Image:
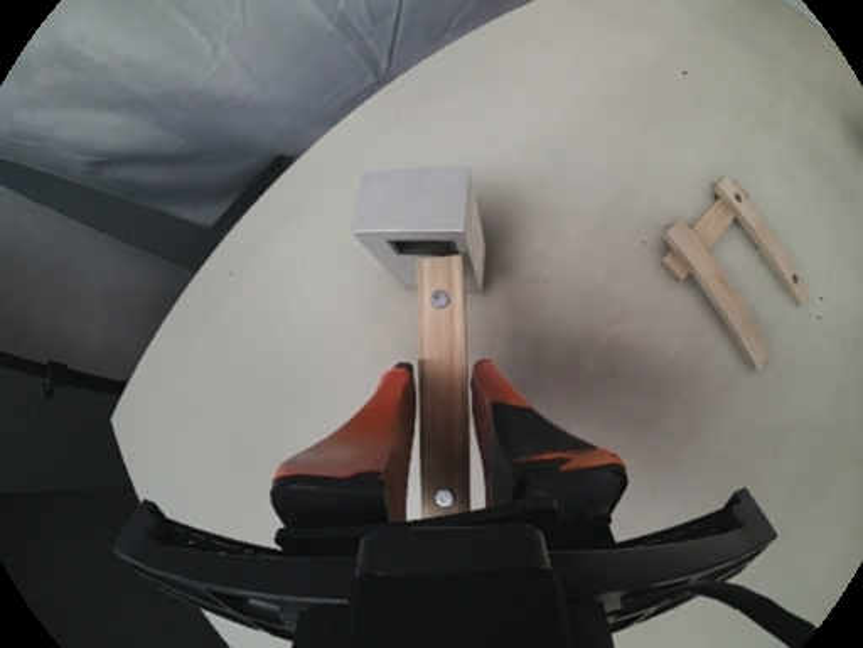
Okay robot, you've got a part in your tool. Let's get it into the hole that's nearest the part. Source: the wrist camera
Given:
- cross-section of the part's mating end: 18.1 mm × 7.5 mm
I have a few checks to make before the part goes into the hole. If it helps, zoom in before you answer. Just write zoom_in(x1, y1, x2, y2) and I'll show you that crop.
zoom_in(370, 210, 600, 440)
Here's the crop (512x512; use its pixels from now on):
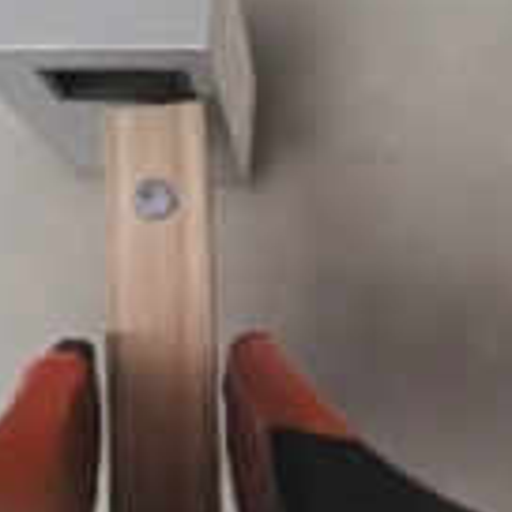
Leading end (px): (155, 112)
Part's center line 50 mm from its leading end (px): (164, 388)
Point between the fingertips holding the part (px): (162, 383)
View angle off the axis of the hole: 67 deg
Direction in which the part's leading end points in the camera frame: [-0.02, -0.98, 0.21]
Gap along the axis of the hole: 0.0062 m
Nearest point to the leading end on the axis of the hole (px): (114, 115)
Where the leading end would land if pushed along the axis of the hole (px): (159, 82)
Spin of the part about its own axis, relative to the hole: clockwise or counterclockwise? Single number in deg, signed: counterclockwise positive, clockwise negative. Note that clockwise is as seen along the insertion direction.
-2
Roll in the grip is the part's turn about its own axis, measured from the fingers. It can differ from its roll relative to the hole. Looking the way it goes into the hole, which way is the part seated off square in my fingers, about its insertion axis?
Counterclockwise
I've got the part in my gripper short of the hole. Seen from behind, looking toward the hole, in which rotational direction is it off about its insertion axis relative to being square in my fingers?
Counter-clockwise
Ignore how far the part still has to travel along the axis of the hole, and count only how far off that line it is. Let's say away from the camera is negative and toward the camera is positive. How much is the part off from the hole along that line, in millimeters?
+4.5 mm
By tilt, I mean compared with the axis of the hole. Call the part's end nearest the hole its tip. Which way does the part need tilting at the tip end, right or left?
Right
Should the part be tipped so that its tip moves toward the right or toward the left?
Its tip should move toward the right.
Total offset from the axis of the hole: 0.0088 m
